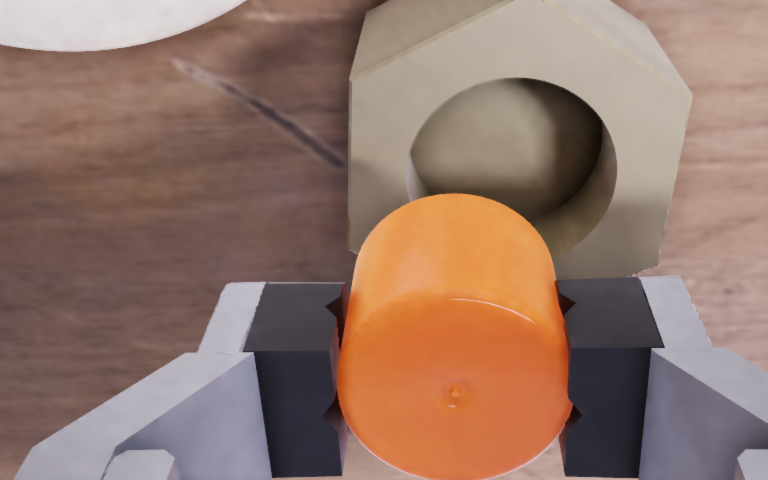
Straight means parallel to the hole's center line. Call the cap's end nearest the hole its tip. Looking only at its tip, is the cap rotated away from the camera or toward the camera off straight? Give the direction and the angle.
Away from the camera, 2°
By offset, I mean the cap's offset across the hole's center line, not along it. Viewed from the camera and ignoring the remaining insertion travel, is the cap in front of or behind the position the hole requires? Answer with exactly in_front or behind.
behind
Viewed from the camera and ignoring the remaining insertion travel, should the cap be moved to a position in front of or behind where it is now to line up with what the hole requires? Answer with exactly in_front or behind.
in_front
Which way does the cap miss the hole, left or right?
left
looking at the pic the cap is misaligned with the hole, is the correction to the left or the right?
to the right
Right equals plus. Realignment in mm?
9.3 mm
